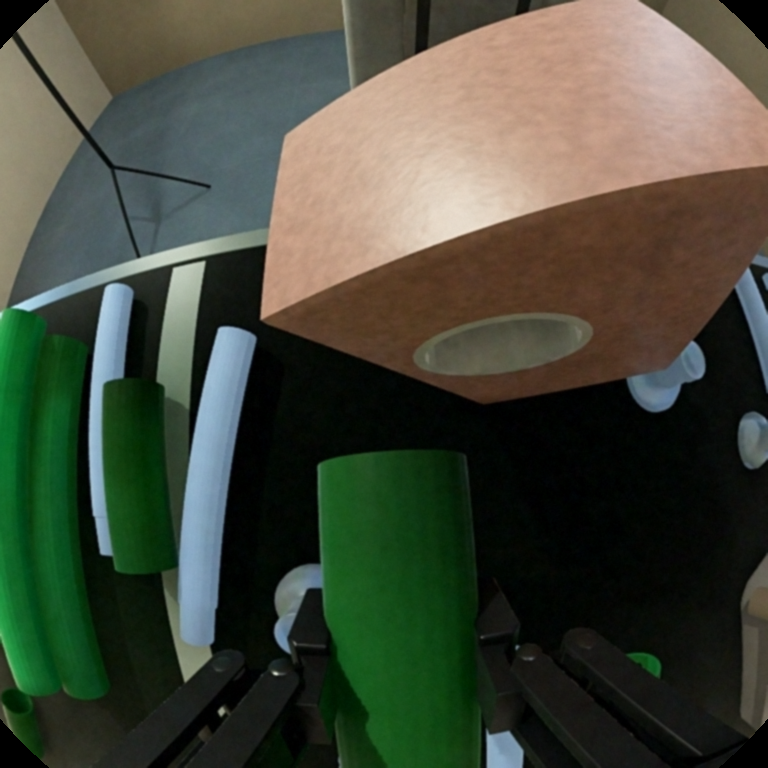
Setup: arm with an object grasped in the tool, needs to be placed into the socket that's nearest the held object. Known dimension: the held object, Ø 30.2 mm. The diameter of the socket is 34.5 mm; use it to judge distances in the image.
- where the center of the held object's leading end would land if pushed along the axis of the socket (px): (385,363)
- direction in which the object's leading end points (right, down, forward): [-0.06, -0.93, 0.37]
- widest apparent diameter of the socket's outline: 158 px
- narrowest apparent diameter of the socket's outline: 48 px
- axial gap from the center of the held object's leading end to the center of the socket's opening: 21.8 mm
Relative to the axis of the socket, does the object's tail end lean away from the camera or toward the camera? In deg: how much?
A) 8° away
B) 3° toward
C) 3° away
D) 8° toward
D
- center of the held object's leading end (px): (392,464)
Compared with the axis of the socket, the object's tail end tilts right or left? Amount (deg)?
1° right
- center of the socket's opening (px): (504,351)
